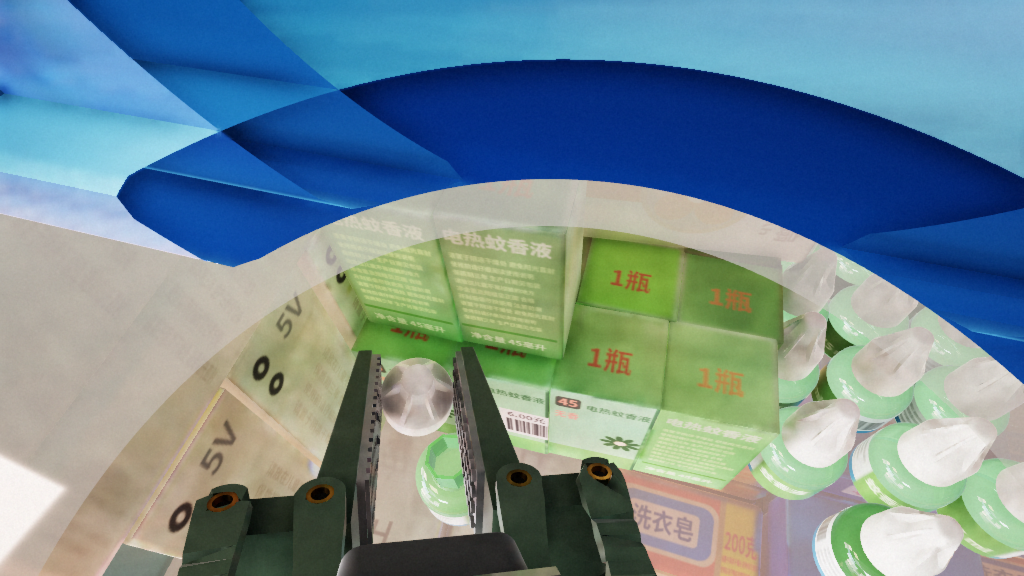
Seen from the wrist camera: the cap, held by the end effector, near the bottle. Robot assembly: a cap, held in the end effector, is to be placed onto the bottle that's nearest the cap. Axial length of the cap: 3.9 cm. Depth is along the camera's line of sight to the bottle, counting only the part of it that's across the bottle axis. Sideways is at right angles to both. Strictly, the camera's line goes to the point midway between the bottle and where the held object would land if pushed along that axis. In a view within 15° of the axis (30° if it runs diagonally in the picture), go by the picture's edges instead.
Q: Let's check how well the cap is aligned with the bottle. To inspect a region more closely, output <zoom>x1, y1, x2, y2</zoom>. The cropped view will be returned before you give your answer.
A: <zoom>320, 300, 550, 530</zoom>
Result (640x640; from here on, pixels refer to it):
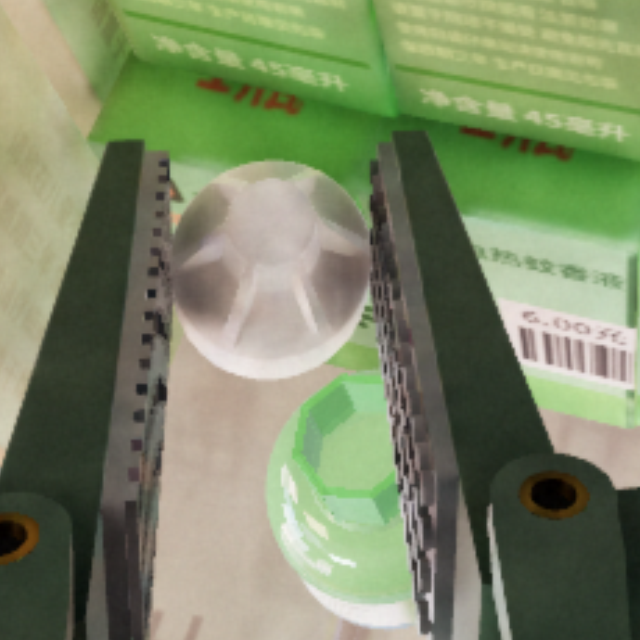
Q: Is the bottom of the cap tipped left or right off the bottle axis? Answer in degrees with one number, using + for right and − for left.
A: -4.5
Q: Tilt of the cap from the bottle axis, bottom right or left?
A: Left
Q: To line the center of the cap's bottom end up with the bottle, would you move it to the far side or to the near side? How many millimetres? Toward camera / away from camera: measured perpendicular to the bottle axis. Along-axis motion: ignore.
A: Near side, 8.1 mm
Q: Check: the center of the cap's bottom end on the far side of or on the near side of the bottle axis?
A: Far side
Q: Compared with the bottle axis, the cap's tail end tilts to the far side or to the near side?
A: Near side
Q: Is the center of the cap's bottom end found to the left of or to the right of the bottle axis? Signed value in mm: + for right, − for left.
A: -1.4
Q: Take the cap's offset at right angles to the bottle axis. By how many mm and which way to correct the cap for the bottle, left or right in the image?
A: 1.4 mm right
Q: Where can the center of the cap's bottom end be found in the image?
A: (271, 279)
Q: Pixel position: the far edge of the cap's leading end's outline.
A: (233, 193)
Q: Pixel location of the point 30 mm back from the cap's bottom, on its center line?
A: (271, 235)
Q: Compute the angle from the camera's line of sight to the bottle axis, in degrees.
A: 19.3°
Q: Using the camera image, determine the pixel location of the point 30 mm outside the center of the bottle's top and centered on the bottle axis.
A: (327, 373)
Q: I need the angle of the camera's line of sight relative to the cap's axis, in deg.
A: 10.2°
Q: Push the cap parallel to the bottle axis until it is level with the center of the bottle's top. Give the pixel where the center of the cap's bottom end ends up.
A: (328, 397)
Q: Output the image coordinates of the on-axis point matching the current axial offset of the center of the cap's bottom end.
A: (304, 323)
